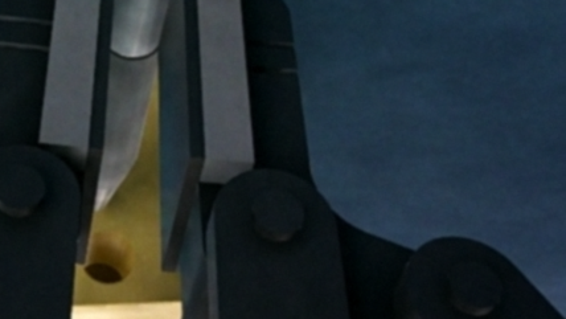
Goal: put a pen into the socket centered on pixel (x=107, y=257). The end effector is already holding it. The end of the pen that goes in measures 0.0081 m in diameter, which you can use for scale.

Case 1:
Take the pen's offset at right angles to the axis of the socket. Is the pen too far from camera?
Yes
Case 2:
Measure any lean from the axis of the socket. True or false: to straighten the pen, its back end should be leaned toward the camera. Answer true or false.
true
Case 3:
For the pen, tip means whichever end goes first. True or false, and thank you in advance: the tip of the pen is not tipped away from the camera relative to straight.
True
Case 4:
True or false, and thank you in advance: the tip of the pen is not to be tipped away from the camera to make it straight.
False
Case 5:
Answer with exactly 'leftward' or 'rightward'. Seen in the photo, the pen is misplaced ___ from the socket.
leftward
